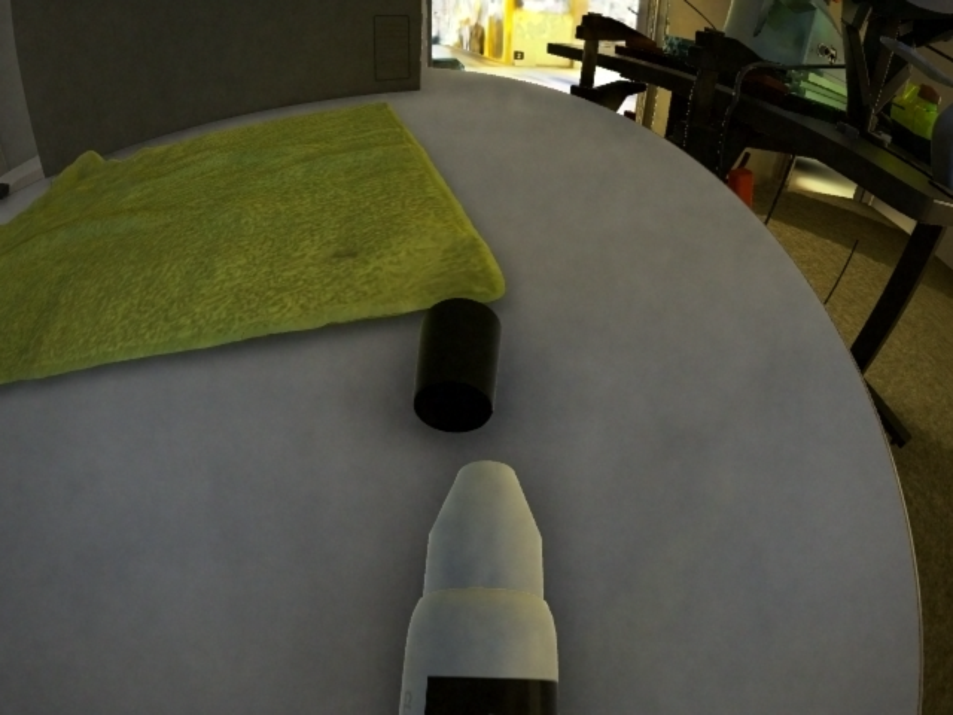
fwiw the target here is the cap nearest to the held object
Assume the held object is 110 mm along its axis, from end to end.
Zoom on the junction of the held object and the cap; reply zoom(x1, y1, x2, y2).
zoom(200, 135, 780, 715)
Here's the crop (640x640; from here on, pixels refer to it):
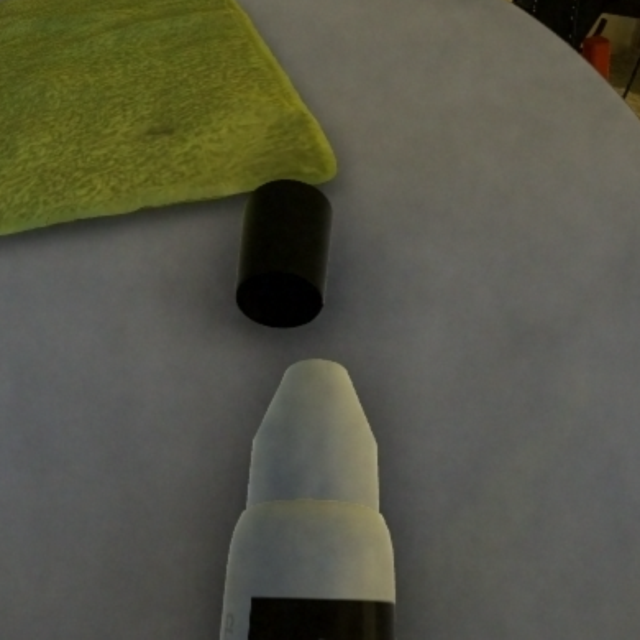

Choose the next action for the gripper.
Shift the held object 6.3 mm left and 9.8 mm away from the camera. Then guide it straight in.
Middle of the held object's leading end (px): x=316, y=376
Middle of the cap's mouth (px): x=279, y=300
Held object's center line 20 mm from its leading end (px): x=312, y=530
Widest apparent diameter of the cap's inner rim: 86 px
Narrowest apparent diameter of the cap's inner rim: 56 px
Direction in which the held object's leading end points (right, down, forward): [0.04, -0.68, 0.73]
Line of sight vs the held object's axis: 58 deg
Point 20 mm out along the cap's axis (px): x=268, y=405
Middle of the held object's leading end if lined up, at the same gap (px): x=267, y=408
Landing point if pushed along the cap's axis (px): x=320, y=262
